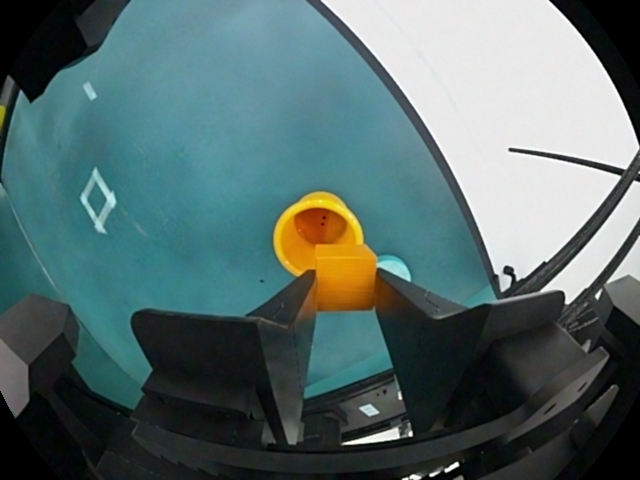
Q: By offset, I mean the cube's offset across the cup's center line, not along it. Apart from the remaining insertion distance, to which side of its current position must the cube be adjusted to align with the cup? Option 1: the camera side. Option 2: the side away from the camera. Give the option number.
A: 2
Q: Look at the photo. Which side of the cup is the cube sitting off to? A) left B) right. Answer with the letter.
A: B
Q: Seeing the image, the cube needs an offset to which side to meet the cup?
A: The left
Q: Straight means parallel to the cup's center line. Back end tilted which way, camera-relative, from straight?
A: Toward the camera.
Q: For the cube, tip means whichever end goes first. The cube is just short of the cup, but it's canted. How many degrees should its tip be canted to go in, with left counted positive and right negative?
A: -3°
